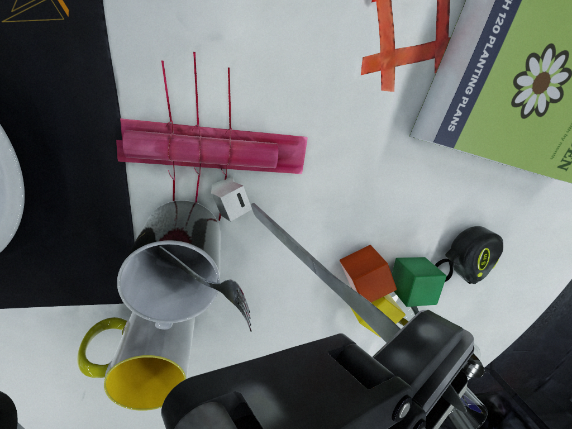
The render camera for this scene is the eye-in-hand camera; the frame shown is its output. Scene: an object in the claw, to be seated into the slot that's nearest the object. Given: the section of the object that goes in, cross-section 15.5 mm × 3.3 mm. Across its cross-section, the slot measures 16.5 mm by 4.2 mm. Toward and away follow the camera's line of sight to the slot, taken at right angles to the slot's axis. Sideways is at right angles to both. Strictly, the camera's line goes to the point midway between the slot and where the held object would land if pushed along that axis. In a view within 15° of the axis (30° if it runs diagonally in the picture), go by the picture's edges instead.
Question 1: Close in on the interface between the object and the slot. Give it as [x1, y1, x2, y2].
[200, 150, 300, 250]
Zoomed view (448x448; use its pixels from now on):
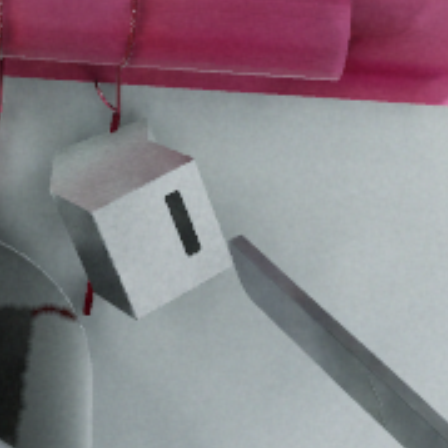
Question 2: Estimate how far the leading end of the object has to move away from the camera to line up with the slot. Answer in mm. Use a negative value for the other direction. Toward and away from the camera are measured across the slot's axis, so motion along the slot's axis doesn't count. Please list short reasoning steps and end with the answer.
Leading end at (240, 262), slot at (183, 223)
Gap along the axis ≈ 30.8 mm
Pushed straight in, it lands at (176, 229)
Its miss has a component of 3.5 px closer to the camera
Scale that way ≈ 3.8 px/mm
Offset = 3.5 / 3.8 = 0.9 mm
Answer: 0.9
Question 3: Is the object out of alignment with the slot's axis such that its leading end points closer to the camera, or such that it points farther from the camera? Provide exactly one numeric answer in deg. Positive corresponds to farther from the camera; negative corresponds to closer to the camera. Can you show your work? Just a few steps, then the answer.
Leading end at (240, 262)
50 mm back along its center line: (337, 350)
If it were straight, that would be at (371, 328)
The difference has a component of 18.7 px closer to the camera
At about 4.28 px/mm, that's 18.7 / 4.28 = 4.4 mm
Its tail end leans asin(4.4 / 50) = 5° that way, so its leading end points farther from the camera
Answer: 5
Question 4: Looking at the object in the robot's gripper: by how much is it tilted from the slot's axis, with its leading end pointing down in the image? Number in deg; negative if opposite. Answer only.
-7
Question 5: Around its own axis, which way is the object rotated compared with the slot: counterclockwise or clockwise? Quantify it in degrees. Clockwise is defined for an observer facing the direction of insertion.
clockwise, 1°
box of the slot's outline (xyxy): [163, 188, 202, 258]
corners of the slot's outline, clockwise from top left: (163, 196), (178, 188), (202, 249), (187, 258)
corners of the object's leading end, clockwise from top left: (224, 239), (238, 233), (256, 283), (242, 290)
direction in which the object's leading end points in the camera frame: [-0.44, -0.34, 0.83]
